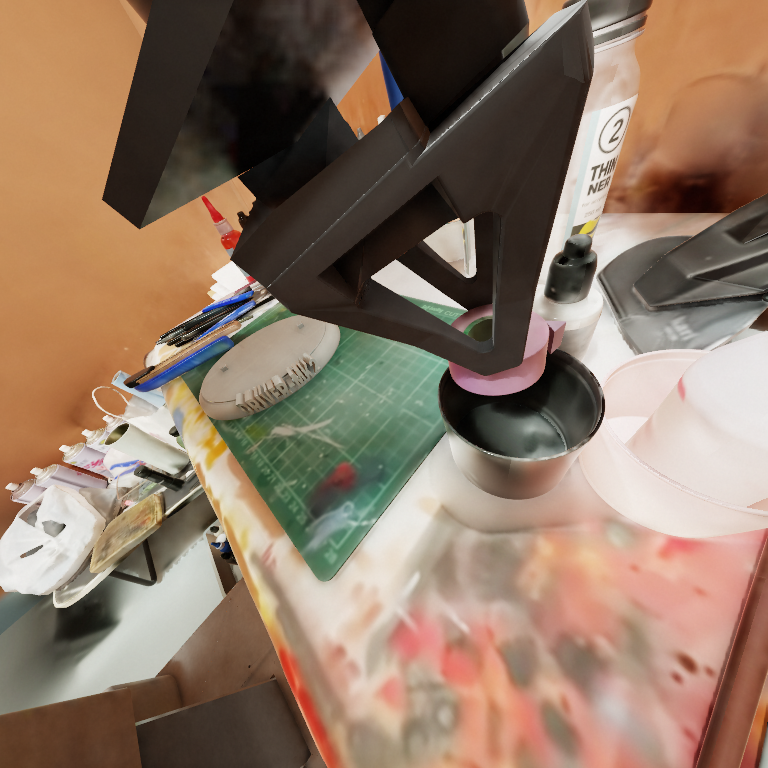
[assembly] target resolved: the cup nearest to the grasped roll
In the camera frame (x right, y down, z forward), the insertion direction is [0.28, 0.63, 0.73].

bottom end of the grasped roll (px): (493, 361)
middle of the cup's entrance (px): (512, 390)
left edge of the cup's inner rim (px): (440, 385)
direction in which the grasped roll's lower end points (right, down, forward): [0.30, 0.64, 0.71]
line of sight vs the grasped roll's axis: 44 degrees
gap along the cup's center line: 1.4 mm
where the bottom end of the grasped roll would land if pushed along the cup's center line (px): (493, 363)
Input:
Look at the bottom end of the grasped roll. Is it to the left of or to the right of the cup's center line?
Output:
left
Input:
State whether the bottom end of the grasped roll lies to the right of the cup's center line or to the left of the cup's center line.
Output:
left
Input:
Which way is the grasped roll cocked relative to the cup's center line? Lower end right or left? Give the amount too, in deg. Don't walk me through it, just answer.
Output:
2 degrees right
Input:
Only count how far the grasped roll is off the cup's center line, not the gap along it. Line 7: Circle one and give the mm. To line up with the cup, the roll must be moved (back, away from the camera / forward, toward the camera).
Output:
Forward, toward the camera, 15.4 mm
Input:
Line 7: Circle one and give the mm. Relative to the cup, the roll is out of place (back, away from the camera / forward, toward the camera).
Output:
Back, away from the camera, 15.4 mm
